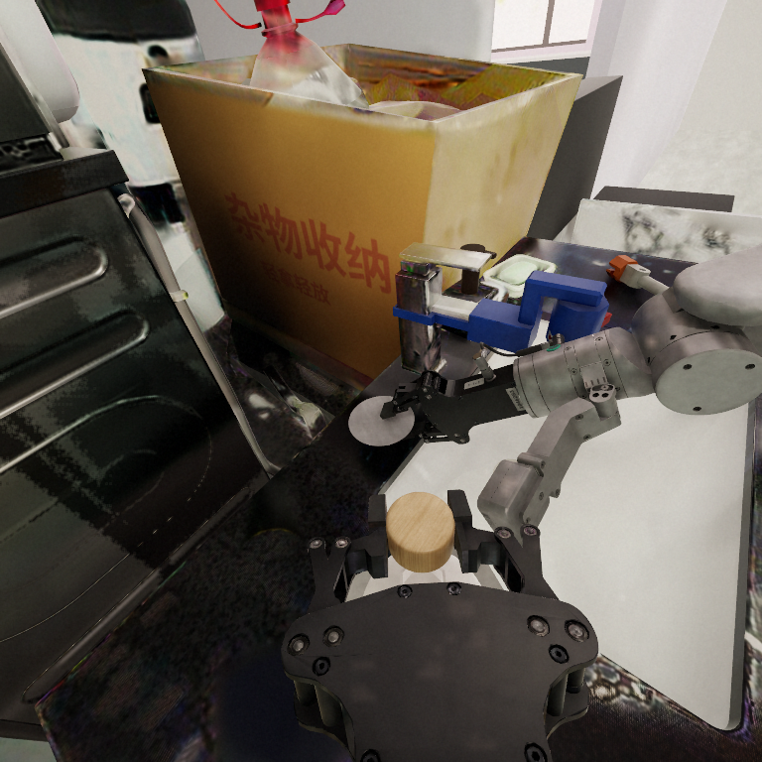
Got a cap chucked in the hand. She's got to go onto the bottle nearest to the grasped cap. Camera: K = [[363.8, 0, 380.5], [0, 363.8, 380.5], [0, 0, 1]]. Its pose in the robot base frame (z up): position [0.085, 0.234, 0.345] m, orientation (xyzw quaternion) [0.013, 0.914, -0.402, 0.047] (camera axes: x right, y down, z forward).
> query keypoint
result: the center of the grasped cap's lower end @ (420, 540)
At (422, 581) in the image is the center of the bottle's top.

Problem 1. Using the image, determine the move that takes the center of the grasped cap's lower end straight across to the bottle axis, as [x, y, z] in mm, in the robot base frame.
[0.0, 7.0, 0.0]
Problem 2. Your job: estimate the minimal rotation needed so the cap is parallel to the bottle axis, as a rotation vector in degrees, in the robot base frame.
[-6, 1, 0]
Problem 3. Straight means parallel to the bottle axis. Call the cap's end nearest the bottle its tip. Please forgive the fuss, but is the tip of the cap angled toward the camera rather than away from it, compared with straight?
Yes
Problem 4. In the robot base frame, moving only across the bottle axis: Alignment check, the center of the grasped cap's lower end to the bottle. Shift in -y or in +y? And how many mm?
7.0 mm +y
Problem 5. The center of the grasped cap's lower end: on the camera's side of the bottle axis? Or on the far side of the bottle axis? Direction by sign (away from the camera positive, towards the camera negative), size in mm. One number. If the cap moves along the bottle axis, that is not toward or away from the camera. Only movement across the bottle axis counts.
7.0
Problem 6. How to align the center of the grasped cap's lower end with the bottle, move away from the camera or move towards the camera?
towards
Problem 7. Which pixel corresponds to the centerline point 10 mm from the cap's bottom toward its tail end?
(420, 527)
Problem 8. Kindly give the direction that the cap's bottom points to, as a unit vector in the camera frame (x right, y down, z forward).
[0.08, 0.80, 0.59]
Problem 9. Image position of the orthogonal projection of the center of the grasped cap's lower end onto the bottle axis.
(421, 556)
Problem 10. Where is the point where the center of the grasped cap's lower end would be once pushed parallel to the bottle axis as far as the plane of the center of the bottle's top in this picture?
(421, 566)
